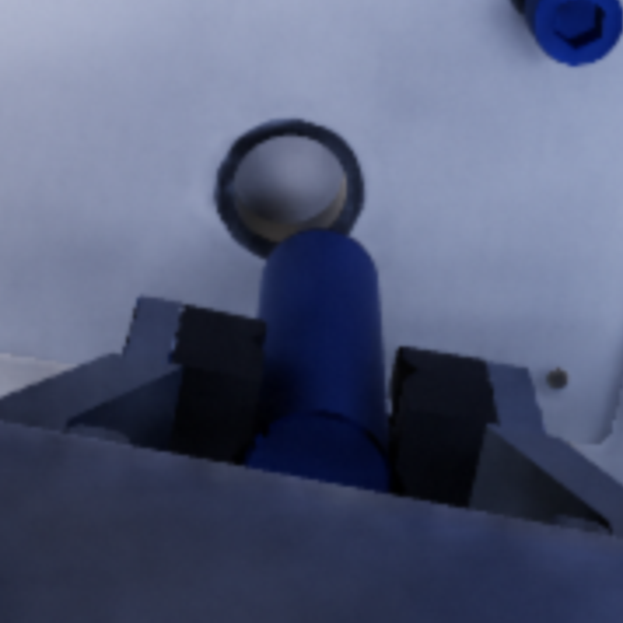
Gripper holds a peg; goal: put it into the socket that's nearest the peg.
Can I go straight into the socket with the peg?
Not yet. Tilt the peg's rear end 4° right, pivoting on its leading end. Shift the peg 3 mm left and 2 mm towards the camera. Then push it straight in.
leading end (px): [319, 283]
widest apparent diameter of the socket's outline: 115 px
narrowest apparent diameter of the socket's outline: 108 px
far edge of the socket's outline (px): [296, 244]
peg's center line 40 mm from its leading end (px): [317, 438]
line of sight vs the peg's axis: 24°
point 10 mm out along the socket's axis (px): [292, 217]
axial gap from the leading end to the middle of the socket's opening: 27 mm
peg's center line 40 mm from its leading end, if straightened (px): [341, 445]
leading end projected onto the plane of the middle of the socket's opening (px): [308, 202]
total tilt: 4°
